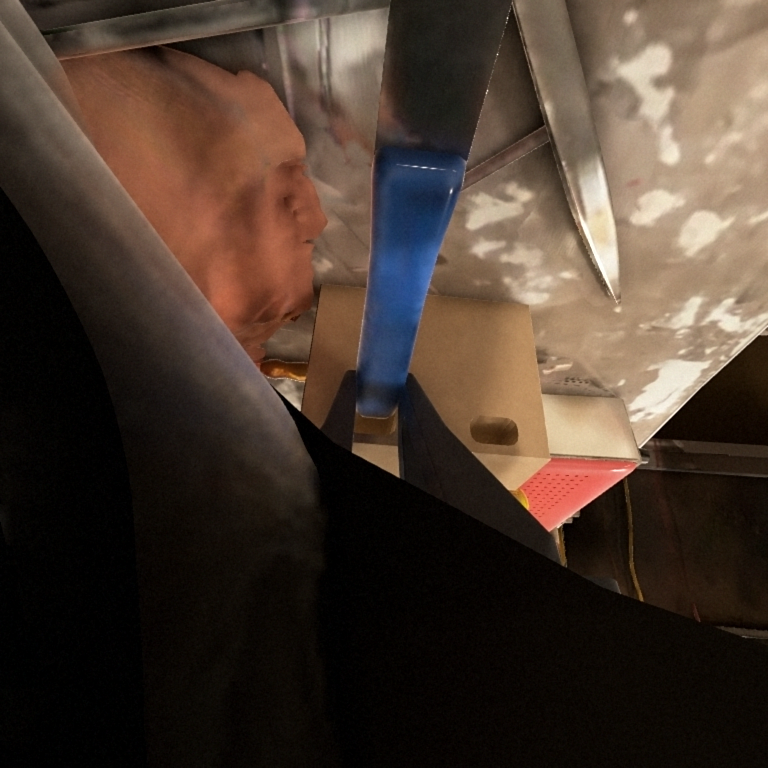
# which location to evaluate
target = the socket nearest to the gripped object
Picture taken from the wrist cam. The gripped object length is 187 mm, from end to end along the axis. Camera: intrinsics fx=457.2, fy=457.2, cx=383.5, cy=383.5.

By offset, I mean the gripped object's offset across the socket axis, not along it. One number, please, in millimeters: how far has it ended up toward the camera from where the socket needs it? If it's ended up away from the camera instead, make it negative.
-1.9 mm

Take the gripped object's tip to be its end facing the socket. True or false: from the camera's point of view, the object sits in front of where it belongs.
False

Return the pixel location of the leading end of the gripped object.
(374, 412)

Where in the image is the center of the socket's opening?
(371, 419)

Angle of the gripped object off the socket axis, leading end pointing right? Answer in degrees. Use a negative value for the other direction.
-1

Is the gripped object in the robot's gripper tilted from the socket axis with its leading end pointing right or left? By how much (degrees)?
1° left

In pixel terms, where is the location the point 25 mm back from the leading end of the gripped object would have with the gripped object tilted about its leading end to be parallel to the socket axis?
(380, 377)

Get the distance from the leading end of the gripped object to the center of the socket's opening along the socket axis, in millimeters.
2.8
